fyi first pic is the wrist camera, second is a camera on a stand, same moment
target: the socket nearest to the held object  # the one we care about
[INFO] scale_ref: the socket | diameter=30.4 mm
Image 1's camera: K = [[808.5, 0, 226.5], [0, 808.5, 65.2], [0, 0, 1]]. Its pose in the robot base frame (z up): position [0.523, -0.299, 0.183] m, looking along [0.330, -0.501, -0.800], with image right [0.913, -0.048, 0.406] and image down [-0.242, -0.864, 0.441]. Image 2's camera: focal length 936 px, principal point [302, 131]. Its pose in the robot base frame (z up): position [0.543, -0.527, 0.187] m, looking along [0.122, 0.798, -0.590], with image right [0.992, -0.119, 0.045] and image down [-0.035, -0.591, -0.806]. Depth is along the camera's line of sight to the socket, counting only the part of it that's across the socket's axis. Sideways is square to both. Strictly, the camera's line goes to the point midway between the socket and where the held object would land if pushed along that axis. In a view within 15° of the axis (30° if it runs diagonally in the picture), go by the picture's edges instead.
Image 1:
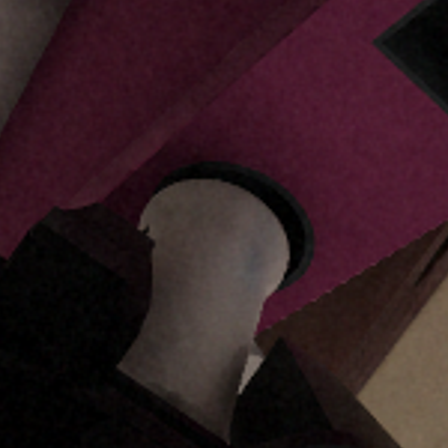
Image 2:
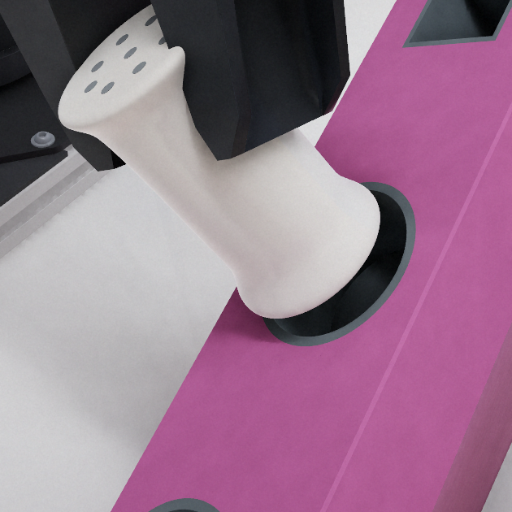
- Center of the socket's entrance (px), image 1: [229, 231]
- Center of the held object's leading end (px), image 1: [213, 241]
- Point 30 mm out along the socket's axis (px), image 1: [182, 350]
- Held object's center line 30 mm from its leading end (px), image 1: [169, 355]
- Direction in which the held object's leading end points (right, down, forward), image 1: [0.22, -0.42, 0.88]
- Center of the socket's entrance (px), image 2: [334, 260]
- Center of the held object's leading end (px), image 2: [311, 250]
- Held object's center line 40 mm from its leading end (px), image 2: [168, 94]
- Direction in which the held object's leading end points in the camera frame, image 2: [0.57, 0.67, 0.47]
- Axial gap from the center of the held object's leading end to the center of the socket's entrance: 4.2 mm
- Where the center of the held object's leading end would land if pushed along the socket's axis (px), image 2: [324, 263]
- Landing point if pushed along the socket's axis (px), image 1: [219, 227]

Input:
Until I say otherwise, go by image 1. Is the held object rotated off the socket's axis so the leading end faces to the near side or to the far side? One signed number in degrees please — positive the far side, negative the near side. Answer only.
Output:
5.7

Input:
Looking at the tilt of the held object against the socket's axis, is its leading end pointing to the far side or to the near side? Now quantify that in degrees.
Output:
Far side, 5.7 degrees

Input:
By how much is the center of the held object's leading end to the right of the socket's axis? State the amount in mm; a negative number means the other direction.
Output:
-2.1

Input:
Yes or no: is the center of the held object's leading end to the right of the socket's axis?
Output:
No

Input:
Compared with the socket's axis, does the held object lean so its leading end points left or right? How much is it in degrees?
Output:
Left, 0.9 degrees

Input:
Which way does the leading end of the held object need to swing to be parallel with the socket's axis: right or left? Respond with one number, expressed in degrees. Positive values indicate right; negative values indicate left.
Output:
0.9

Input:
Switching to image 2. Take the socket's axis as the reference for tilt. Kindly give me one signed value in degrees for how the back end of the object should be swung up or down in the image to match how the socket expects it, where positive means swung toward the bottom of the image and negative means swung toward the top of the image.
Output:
+4.7°

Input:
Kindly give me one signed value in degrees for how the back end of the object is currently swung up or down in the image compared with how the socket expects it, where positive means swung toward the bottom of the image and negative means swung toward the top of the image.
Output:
-4.7°

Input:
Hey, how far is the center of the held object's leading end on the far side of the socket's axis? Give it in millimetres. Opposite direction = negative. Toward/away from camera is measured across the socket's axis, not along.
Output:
1.4
